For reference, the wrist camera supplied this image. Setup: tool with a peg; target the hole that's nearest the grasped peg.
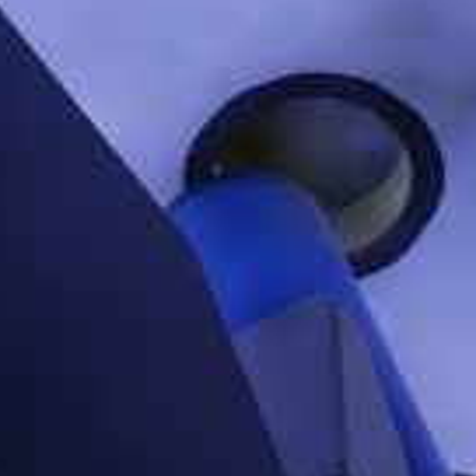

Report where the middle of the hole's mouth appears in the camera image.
(312, 183)

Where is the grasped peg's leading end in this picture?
(237, 251)

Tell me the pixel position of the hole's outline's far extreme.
(316, 266)

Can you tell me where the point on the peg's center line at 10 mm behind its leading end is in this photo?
(260, 308)

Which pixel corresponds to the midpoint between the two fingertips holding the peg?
(332, 414)

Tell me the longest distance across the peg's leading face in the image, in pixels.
187 px

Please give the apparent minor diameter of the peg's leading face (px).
161 px

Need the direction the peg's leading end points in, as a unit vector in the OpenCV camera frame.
[-0.18, -0.43, 0.88]

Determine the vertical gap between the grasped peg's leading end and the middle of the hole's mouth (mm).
3 mm

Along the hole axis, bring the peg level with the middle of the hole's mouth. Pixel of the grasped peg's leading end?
(236, 231)

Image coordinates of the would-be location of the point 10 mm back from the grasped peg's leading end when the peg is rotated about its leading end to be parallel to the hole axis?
(239, 320)

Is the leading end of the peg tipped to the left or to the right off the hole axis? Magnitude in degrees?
left, 10°

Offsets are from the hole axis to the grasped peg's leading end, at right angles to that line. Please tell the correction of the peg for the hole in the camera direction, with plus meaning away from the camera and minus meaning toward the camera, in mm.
-5 mm

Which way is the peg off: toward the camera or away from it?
Away from the camera, 5 mm.

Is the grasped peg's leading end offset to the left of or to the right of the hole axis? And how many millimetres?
left, 7 mm

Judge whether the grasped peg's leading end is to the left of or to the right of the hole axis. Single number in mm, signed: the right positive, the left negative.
-7

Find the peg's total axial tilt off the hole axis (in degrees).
12°
